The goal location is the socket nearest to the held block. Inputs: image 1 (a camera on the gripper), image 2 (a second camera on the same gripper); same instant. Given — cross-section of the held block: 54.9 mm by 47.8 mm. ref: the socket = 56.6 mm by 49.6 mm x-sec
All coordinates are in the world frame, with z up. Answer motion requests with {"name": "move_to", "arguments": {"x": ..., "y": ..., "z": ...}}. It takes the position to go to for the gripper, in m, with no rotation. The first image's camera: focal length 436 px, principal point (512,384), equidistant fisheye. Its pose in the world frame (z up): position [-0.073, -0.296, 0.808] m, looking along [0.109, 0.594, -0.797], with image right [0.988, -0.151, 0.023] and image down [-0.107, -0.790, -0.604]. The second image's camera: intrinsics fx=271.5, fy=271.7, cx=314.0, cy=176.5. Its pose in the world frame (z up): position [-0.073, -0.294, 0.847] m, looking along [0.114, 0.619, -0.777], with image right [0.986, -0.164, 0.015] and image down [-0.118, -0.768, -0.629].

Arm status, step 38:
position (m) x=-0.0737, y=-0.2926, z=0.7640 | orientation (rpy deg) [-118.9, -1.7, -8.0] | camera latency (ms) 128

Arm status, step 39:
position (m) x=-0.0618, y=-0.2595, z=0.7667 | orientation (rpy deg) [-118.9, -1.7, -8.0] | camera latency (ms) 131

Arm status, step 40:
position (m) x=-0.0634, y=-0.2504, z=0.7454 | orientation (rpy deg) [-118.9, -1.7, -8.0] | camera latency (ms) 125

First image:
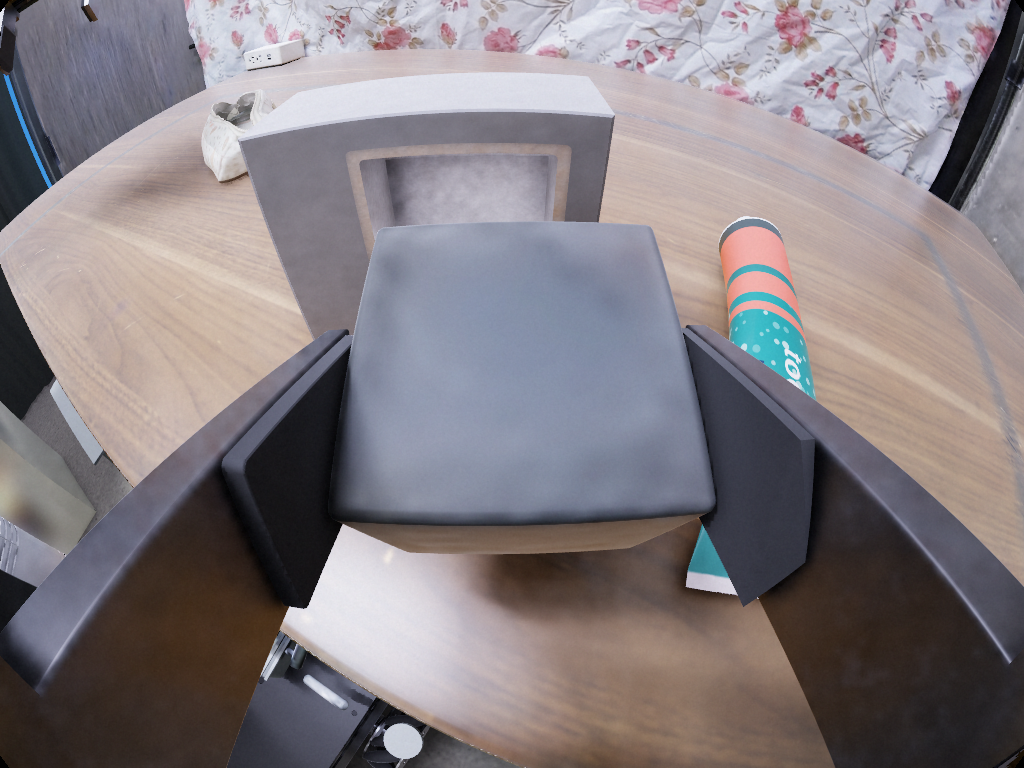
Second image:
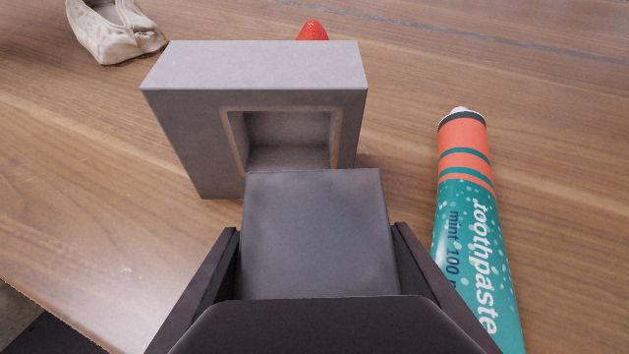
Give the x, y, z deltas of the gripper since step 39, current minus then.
x=-0.0016, y=0.0091, z=-0.0213
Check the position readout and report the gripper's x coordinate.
-0.0634
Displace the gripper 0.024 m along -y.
{"name": "move_to", "arguments": {"x": -0.0634, "y": -0.2744, "z": 0.7454}}
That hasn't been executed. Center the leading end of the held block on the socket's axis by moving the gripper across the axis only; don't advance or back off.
{"name": "move_to", "arguments": {"x": -0.0797, "y": -0.2479, "z": 0.7399}}
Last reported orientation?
[-118.9, -1.7, -8.0]
